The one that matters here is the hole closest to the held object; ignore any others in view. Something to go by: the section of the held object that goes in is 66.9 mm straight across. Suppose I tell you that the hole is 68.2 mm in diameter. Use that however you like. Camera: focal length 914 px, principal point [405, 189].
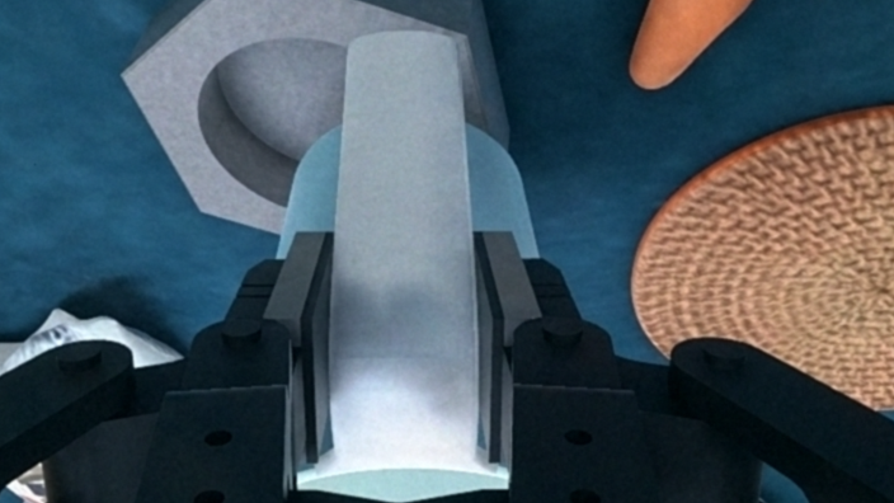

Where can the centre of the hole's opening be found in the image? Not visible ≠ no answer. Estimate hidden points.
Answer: [316, 136]
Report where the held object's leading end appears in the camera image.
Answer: [407, 192]
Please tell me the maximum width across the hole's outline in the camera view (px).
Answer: 245 px
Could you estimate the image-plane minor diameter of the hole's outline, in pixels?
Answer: 171 px
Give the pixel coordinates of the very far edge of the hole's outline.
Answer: [302, 212]
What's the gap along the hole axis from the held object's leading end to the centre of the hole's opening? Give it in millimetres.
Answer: 6 mm
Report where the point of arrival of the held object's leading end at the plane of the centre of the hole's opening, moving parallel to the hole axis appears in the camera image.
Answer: [410, 176]
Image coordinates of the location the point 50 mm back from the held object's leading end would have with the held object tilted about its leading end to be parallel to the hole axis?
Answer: [379, 340]
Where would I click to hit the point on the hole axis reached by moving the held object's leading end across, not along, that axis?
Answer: [311, 151]
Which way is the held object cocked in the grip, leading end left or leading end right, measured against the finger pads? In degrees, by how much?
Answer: right, 0.1°
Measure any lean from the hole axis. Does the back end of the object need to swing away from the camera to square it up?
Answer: Yes
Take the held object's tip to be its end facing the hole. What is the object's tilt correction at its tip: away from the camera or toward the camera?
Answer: The tip needs 3.2° toward the camera.
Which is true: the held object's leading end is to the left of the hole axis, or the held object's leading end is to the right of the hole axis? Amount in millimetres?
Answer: right, 29 mm
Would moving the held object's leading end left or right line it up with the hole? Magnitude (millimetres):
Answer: left, 29 mm
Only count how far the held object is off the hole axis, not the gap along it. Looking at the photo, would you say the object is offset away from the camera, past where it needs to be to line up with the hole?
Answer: Yes
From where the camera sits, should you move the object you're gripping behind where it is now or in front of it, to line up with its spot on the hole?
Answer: In front
